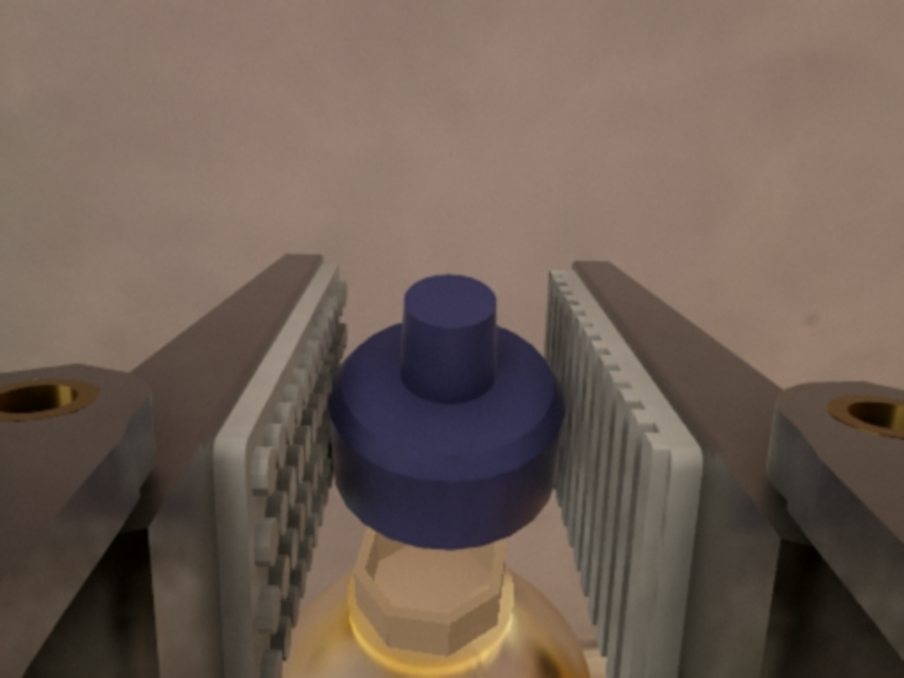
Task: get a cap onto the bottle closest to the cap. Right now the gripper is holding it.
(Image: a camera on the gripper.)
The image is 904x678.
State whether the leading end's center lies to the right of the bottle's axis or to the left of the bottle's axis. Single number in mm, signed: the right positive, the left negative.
1.5
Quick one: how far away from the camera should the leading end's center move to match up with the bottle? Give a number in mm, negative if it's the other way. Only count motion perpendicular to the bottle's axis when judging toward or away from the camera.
1.8
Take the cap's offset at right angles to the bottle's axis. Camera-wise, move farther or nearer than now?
Farther
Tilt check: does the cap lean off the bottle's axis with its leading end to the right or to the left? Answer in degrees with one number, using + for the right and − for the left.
-1
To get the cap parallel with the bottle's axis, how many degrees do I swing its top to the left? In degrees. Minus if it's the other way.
1
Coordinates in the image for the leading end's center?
(445, 460)
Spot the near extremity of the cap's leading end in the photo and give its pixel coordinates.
(445, 550)
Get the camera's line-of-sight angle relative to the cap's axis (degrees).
44
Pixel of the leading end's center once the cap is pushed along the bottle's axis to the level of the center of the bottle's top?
(443, 569)
